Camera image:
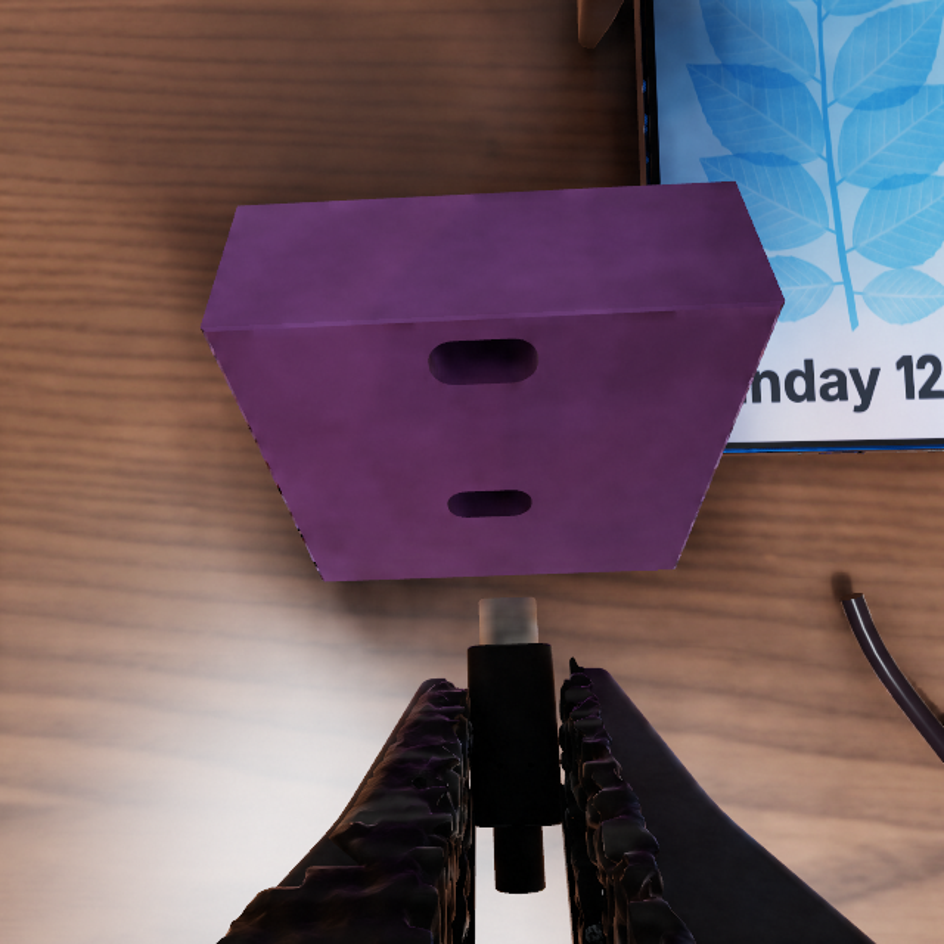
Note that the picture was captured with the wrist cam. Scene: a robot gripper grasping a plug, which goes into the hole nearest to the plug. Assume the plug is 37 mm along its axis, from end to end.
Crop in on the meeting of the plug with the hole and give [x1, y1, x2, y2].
[250, 374, 820, 944]
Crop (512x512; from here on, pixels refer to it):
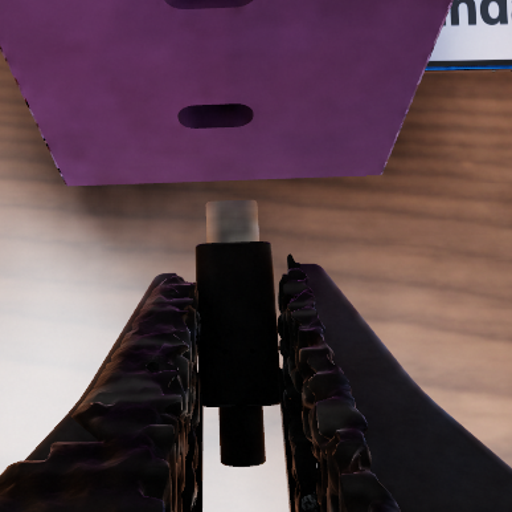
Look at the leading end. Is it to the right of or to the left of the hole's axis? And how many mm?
2 mm right
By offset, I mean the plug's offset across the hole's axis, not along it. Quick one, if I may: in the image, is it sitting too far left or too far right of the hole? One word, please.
right
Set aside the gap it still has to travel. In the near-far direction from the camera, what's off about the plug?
It's too far from the camera.
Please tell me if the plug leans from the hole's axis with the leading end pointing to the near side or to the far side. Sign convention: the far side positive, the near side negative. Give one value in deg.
-15
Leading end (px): (231, 201)
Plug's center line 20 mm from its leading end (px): (237, 335)
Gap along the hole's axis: 15 mm
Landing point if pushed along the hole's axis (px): (227, 121)
